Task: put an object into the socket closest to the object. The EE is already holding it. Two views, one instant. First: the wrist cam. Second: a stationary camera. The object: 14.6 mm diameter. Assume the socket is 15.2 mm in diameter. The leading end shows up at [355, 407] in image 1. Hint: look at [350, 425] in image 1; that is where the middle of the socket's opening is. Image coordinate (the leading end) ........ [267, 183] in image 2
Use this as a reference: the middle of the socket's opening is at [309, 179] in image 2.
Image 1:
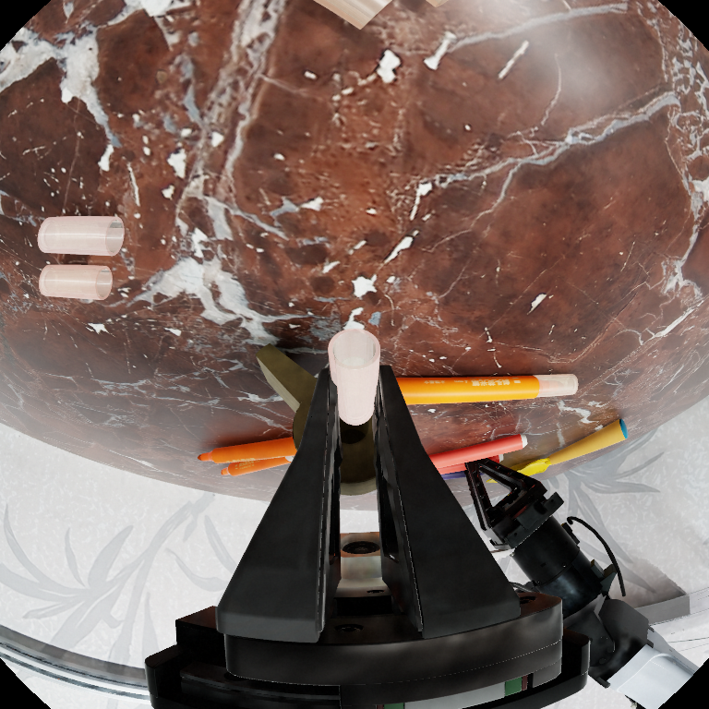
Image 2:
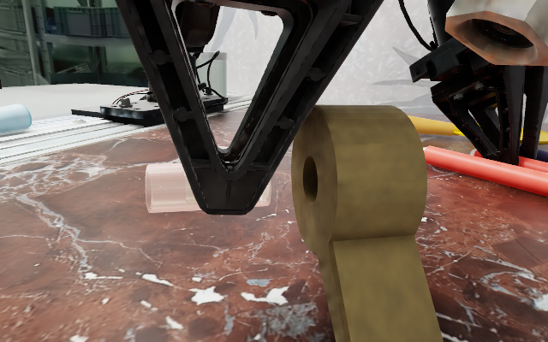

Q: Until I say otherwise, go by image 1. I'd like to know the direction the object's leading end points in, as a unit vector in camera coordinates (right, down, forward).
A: [0.01, 0.59, 0.81]
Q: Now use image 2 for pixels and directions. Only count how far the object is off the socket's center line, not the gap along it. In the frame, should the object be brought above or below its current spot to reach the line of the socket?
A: Above
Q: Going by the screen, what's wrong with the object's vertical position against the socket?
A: It's low
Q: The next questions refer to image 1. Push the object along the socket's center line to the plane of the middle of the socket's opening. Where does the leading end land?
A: [356, 422]
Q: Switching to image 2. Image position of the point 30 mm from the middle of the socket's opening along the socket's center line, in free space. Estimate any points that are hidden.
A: [213, 183]
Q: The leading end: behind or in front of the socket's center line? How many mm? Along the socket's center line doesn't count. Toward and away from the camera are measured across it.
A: Behind, 2.9 mm
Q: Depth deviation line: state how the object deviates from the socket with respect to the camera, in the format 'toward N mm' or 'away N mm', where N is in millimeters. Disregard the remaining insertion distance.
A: away 2.9 mm
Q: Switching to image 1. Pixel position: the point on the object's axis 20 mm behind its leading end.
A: [354, 378]
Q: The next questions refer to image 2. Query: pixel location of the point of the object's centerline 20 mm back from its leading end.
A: [202, 186]
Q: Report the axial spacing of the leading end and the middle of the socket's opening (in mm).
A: 13.3 mm
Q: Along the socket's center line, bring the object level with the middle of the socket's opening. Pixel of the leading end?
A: [307, 182]
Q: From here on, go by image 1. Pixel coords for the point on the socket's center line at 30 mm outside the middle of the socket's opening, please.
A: [346, 388]
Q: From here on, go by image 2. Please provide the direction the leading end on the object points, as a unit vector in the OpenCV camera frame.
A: [0.98, -0.03, 0.20]
